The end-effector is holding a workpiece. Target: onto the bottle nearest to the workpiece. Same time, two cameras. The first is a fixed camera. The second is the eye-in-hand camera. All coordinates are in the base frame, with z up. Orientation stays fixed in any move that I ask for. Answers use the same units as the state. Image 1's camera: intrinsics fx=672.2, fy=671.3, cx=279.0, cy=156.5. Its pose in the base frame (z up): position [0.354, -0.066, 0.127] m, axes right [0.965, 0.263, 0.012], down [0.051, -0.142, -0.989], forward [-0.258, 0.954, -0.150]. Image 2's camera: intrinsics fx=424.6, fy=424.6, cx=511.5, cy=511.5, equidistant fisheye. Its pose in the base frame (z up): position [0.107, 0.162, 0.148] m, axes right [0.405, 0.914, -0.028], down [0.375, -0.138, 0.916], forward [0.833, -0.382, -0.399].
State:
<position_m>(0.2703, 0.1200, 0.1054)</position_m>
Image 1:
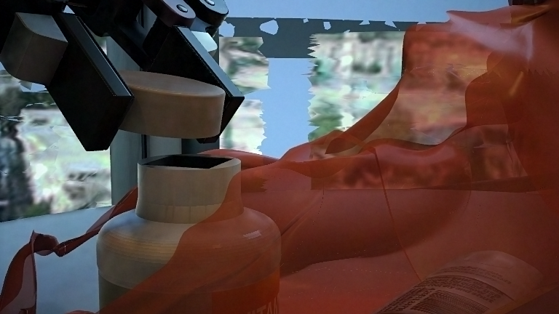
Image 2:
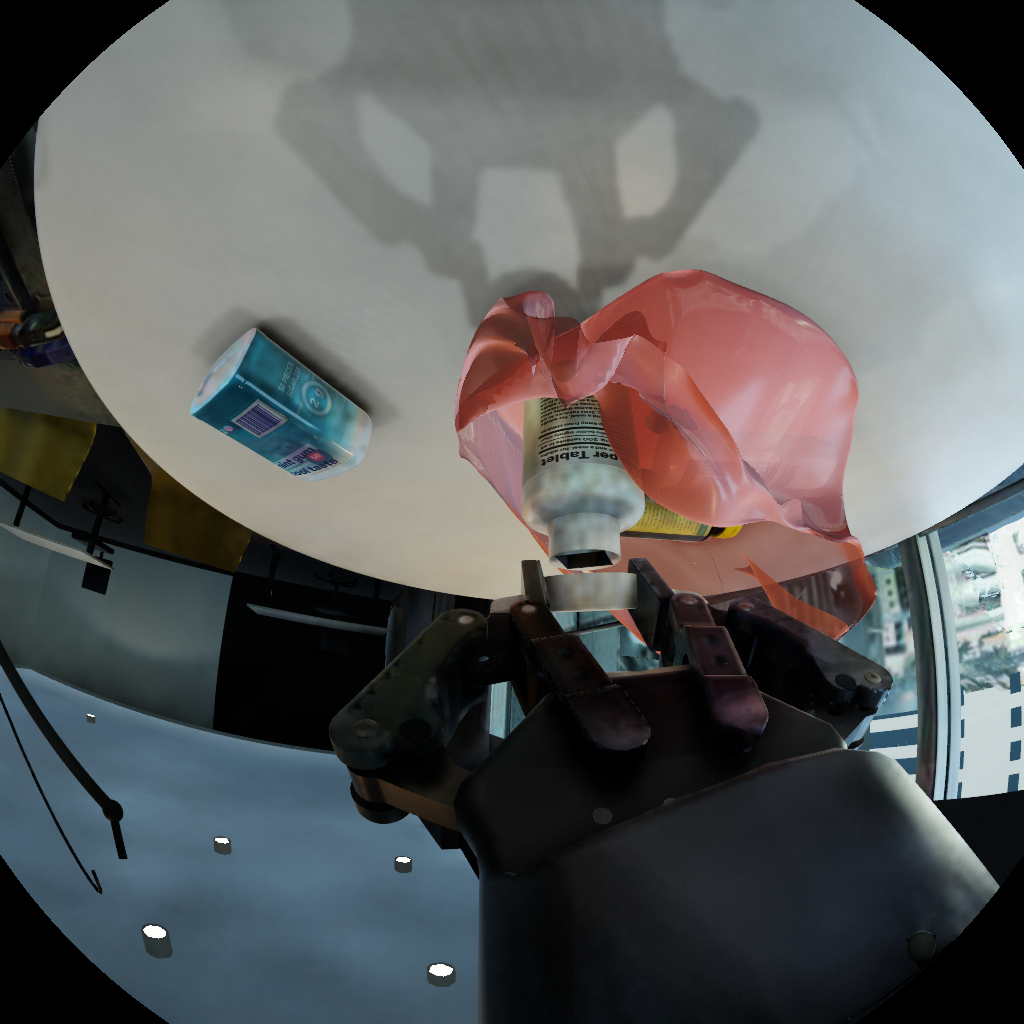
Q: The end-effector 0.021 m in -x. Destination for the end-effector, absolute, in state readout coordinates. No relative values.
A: (0.2493, 0.1200, 0.1054)
